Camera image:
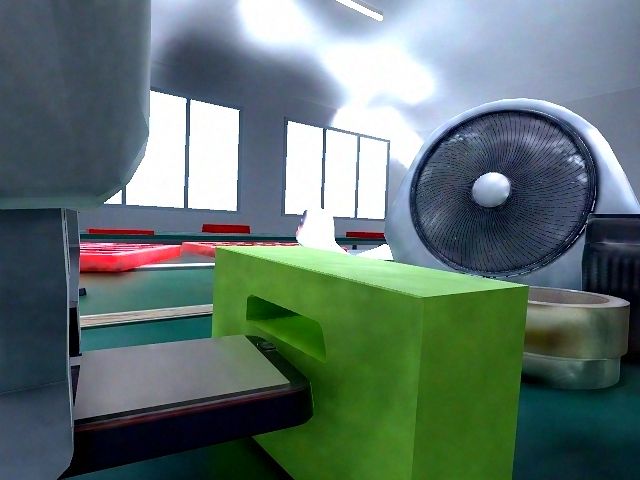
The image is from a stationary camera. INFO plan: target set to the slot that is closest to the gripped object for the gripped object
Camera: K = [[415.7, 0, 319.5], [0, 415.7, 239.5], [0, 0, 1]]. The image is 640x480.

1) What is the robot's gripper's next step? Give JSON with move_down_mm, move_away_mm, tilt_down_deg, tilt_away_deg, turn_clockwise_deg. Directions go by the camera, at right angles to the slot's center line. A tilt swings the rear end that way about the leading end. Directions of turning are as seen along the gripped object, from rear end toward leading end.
{"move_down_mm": -14.7, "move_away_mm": 7.0, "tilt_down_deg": 2, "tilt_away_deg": -9, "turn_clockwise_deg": -1}

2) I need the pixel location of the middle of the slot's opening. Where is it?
(281, 323)

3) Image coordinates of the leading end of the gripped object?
(286, 369)

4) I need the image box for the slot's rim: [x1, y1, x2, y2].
[246, 294, 326, 361]

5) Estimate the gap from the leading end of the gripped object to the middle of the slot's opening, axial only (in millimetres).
4

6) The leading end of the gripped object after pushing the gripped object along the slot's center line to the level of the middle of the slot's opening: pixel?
(298, 366)

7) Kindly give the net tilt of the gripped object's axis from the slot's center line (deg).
9
